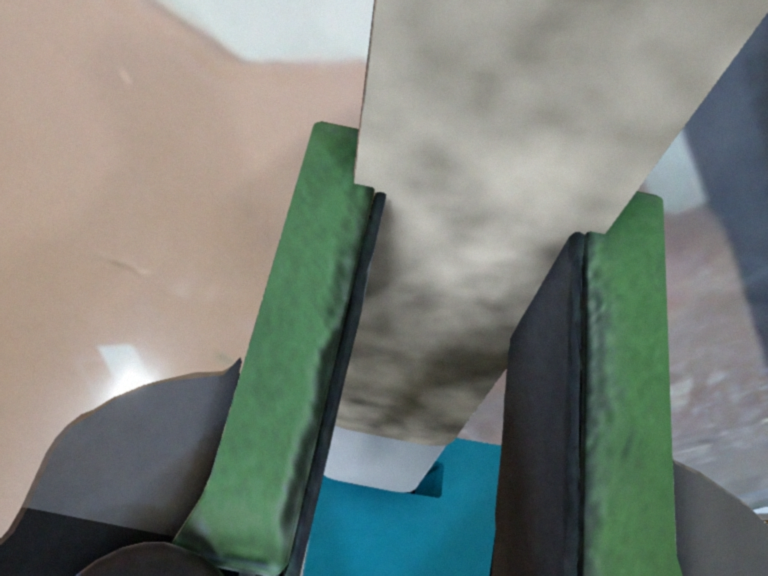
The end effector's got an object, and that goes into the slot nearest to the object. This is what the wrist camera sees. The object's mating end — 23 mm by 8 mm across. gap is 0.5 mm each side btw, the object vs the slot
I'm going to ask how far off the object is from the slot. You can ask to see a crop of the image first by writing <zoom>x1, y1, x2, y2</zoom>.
<zoom>210, 276, 510, 576</zoom>
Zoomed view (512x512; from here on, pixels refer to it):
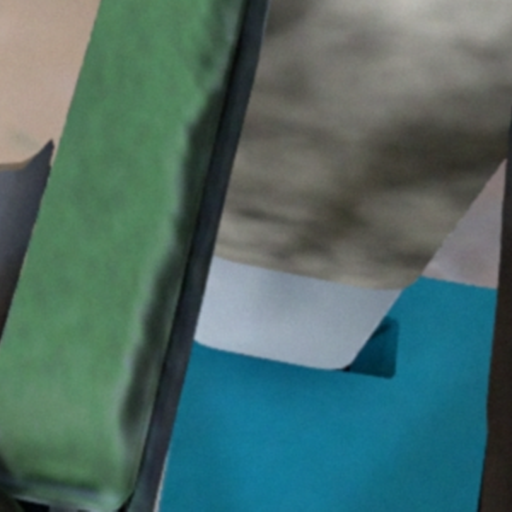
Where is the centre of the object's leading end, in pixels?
(270, 331)
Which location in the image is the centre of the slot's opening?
(319, 335)
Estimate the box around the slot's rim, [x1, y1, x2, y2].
[236, 291, 400, 379]
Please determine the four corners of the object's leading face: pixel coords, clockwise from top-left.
(208, 291), (342, 317), (334, 372), (197, 345)
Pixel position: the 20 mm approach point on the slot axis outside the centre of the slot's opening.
(348, 313)
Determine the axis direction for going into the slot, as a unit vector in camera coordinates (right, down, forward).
[-0.17, 0.42, 0.89]
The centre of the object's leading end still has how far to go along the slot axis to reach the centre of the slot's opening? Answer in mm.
Unclear from nearly end-on: about 0 to 16 mm. A side view would settle it.
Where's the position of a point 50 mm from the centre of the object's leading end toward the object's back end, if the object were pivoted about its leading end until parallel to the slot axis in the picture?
(344, 259)
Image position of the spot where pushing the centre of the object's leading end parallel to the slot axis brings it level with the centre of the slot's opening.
(267, 335)
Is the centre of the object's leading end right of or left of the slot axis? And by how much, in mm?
left, 7.9 mm
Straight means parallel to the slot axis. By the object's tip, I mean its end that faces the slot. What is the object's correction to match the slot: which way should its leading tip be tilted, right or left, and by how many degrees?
Left, 3 degrees
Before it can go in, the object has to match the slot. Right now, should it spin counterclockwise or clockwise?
counterclockwise
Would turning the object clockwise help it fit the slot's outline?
No.
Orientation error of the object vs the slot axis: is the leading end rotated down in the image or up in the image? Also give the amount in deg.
down, 6°
